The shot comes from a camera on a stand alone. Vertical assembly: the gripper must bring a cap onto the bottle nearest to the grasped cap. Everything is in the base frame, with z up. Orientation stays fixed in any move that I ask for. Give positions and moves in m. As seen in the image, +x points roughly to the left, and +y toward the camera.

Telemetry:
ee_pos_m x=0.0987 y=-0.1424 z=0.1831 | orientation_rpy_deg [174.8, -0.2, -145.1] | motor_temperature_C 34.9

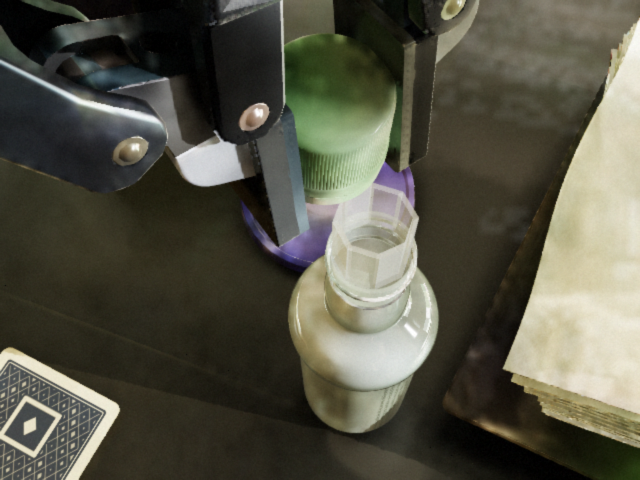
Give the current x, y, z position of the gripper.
x=0.0987 y=-0.1424 z=0.1831
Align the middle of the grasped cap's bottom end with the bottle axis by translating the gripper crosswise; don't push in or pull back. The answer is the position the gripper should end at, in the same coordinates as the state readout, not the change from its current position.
x=0.0863 y=-0.1404 z=0.1831
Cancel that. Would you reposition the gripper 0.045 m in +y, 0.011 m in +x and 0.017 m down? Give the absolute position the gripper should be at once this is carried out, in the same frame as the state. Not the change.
x=0.1097 y=-0.0974 z=0.1661
